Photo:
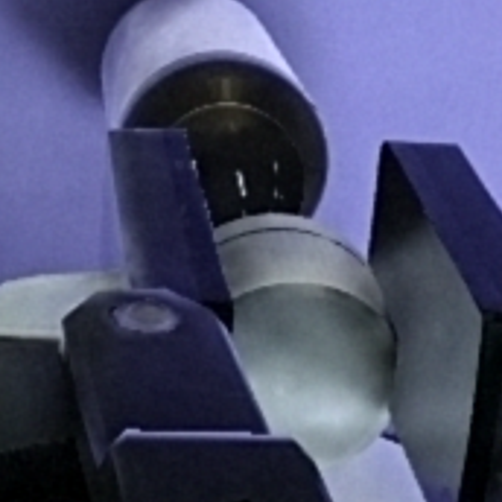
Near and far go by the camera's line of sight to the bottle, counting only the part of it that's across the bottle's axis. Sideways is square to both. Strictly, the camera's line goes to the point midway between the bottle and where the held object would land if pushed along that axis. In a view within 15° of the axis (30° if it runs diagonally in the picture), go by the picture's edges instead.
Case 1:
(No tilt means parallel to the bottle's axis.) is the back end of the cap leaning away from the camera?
yes
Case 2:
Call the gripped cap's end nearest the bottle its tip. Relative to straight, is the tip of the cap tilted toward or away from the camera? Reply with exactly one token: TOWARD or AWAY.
TOWARD
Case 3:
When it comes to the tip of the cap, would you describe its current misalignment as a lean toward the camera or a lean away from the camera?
Toward
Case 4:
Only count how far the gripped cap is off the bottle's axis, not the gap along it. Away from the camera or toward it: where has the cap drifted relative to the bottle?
Away from it
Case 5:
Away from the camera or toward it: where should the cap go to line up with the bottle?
Toward it
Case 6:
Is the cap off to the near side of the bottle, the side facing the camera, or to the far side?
far
